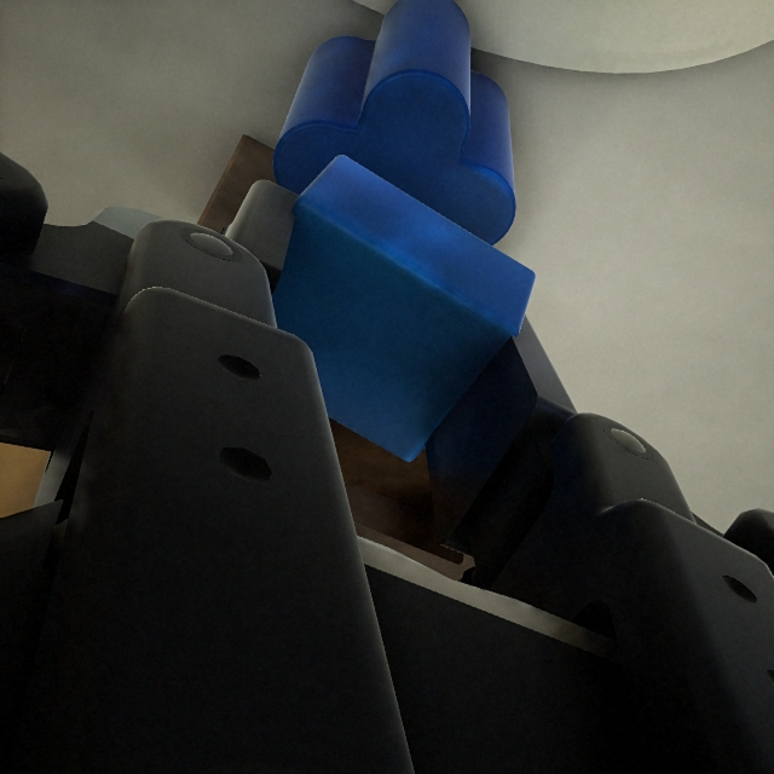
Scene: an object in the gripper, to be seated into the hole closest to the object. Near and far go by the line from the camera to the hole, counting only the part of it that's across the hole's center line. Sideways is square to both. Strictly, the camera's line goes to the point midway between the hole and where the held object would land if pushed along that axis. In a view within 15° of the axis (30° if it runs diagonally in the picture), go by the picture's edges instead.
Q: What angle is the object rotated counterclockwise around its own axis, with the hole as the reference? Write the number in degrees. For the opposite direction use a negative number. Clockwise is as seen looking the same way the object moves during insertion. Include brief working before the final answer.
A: Across its leading end, its midline runs from (240, 325) to (423, 434)
Matched to the hole, that would run from (233, 337) to (426, 420)
So it's rolled about 11° clockwise
Final answer: -11
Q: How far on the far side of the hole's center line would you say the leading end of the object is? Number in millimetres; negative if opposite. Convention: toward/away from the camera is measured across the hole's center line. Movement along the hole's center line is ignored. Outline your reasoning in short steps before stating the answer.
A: Leading end at (332, 380), hole at (368, 473)
Gap along the axis ≈ 9.6 mm
Pushed straight in, it lands at (307, 417)
Its miss has a component of 8.8 px away from the camera
Scale that way ≈ 4.32 px/mm
Offset = 8.8 / 4.32 = 2.0 mm
Final answer: 2.0
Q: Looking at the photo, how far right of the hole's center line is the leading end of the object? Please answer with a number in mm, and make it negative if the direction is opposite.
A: -13.2
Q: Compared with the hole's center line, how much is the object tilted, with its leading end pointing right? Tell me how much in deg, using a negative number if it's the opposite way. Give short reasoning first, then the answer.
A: Leading end at (332, 380)
30 mm back along its center line: (424, 235)
If it were straight, that would be at (429, 237)
The difference has a component of 4.7 px left
At about 7.58 px/mm, that's 4.7 / 7.58 = 0.6 mm
Its tail end leans asin(0.6 / 30) = 1° that way, so its leading end points right
Final answer: 1
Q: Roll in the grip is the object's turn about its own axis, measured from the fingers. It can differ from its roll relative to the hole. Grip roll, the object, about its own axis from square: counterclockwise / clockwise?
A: Clockwise
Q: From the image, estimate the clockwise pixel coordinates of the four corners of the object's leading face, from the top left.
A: (261, 298), (435, 402), (410, 469), (217, 356)
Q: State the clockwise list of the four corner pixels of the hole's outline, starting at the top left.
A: (276, 383), (468, 468), (465, 567), (247, 478)
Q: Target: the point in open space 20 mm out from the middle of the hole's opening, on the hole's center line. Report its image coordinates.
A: (430, 396)
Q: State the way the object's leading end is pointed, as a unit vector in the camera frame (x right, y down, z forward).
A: [-0.45, 0.63, 0.63]
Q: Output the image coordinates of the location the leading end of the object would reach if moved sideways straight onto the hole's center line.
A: (396, 438)
